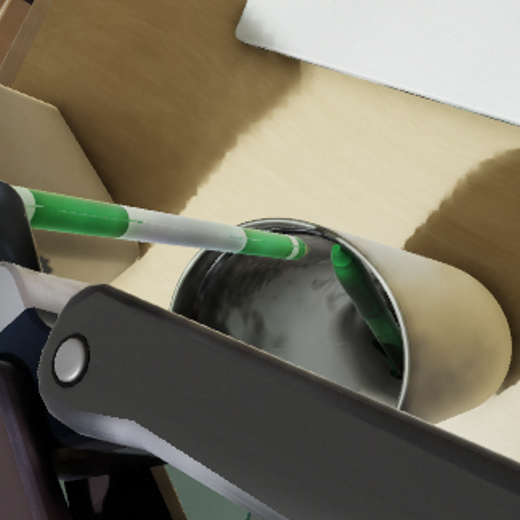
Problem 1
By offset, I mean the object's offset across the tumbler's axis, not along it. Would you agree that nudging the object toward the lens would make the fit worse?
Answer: Yes
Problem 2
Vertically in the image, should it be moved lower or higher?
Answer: Lower
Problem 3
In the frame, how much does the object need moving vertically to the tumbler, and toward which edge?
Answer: 29.4 mm, toward the bottom edge
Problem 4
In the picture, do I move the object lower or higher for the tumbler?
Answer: Move it lower in the picture.
